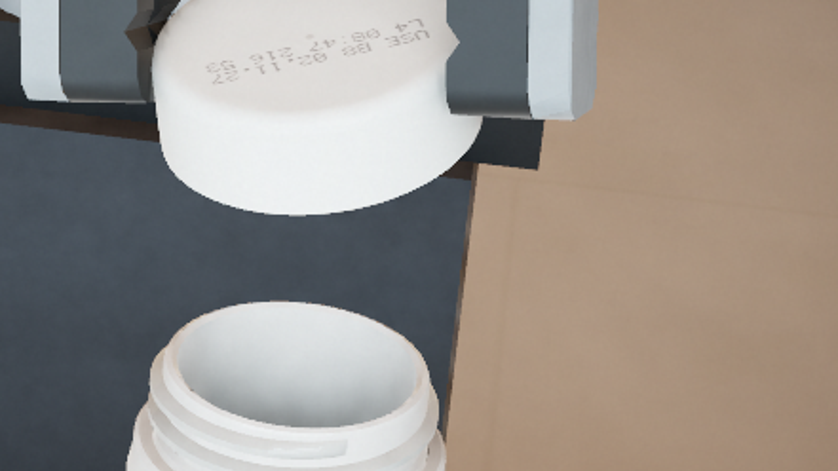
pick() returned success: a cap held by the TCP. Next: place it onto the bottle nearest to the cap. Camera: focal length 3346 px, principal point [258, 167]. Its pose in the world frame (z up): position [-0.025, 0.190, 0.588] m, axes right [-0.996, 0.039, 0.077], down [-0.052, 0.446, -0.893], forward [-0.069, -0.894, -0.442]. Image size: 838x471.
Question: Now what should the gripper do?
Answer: Tilt the cap's rear end 11° right and 8° away from the camera, pivoting on its bottom. Then slide it straight on.

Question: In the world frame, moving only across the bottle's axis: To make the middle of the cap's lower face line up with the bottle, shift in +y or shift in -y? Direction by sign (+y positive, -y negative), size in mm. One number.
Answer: -0.2

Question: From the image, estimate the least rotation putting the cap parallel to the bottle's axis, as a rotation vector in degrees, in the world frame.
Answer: [7, -11, 0]

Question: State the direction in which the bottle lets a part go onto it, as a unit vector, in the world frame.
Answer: [0.00, 0.00, -1.00]

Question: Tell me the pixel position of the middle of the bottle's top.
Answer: [297, 363]

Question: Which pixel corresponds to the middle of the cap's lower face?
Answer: [321, 125]

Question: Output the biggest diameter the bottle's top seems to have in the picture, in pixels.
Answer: 269

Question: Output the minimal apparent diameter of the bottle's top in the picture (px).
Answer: 133

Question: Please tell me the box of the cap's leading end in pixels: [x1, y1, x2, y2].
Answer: [161, 39, 482, 217]

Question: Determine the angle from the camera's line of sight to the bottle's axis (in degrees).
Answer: 60

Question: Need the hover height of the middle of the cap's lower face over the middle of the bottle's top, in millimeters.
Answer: 33.0

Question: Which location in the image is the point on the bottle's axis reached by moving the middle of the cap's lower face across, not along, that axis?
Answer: [320, 124]

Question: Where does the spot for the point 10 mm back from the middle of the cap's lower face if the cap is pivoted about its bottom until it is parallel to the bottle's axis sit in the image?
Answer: [329, 49]

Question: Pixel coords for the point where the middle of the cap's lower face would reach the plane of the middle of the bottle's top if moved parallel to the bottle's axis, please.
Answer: [299, 364]
